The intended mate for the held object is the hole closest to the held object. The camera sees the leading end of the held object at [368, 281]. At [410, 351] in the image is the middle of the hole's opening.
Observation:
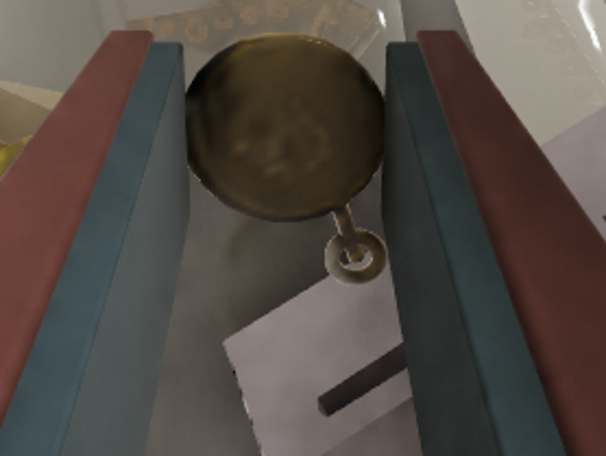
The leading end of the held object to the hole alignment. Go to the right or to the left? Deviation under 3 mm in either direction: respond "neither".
neither
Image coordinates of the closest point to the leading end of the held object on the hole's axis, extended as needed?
[377, 292]
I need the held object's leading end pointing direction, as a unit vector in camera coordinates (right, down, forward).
[0.42, 0.82, 0.38]
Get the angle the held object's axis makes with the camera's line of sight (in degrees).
54
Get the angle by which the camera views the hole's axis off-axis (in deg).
54
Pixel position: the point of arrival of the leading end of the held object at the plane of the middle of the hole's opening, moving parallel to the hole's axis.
[400, 338]
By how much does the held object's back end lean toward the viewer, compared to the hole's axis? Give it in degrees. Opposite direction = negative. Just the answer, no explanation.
4
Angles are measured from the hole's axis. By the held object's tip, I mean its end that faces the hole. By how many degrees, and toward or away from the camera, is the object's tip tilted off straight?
4 degrees, away from the camera.
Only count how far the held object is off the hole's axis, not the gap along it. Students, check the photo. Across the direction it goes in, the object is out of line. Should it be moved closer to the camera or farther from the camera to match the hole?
Closer
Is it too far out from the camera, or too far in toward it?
Too far out from the camera, 2.9 mm.
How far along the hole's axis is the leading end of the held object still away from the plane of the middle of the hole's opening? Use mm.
8.5 mm
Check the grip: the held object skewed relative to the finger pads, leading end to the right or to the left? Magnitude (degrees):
26° right
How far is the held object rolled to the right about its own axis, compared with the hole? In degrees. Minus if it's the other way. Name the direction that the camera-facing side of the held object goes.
-17
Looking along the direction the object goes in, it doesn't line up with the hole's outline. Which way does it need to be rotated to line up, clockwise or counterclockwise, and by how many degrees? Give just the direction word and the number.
counterclockwise 17
